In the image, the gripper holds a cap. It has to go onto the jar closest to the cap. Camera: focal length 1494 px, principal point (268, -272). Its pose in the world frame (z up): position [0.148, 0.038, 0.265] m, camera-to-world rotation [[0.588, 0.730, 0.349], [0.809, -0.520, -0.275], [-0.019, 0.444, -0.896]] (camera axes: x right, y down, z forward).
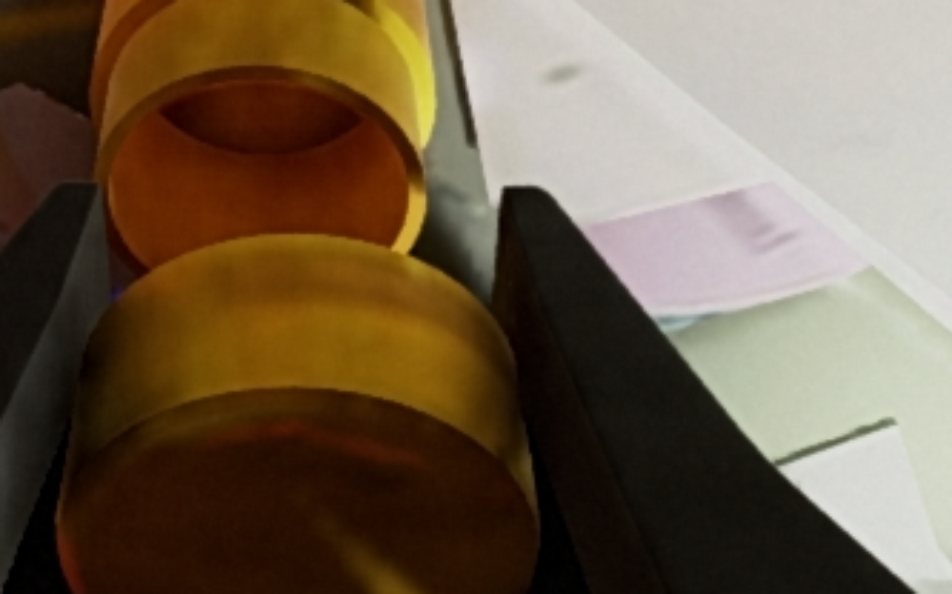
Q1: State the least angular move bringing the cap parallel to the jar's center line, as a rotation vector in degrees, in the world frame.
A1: [-1, 0, 0]

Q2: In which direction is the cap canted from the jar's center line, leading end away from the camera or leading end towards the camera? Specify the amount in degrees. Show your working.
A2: Leading end at (298, 395)
10 mm back along its center line: (296, 539)
If it were straight, that would be at (298, 538)
The difference has a component of 1.2 px away from the camera
At about 11.1 px/mm, that's 1.2 / 11.1 = 0.1 mm
Its tail end leans asin(0.1 / 10) = 1° that way, so its leading end points towards the camera
Answer: 1° towards

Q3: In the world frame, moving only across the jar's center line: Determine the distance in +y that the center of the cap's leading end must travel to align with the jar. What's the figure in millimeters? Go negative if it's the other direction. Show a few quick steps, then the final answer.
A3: Move right ≈ -2.9 mm, along [0.60, 0.80, 0.00]
Move away from the camera ≈ -2.3 mm, along [0.80, -0.60, 0.00]
y: -2.9 × 0.8 + -2.3 × -0.6 = -0.9 mm
Answer: -0.9

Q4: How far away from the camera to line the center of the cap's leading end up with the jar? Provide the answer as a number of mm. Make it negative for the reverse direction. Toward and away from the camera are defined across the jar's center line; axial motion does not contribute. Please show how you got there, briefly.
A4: Leading end at (298, 395), jar at (258, 197)
Gap along the axis ≈ 15.2 mm
Pushed straight on, it lands at (298, 222)
Its miss has a component of 23.8 px away from the camera
Scale that way ≈ 10.21 px/mm
Offset = 23.8 / 10.21 = 2.3 mm
Answer: -2.3

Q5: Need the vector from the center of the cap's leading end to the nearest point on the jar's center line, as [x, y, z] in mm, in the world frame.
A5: [-3.6, -1.0, 0.0]

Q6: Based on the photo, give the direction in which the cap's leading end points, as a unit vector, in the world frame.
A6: [-0.01, 0.01, -1.00]

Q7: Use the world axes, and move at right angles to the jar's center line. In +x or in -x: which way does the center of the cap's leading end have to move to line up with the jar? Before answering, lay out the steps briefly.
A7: Move right ≈ -2.9 mm, along [0.60, 0.80, 0.00]
Move away from the camera ≈ -2.3 mm, along [0.80, -0.60, 0.00]
x: -2.9 × 0.6 + -2.3 × 0.8 = -3.6 mm
Answer: -x
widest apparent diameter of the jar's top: 332 px
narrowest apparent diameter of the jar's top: 251 px
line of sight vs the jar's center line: 44°
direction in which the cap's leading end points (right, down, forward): [0.03, -0.45, 0.89]
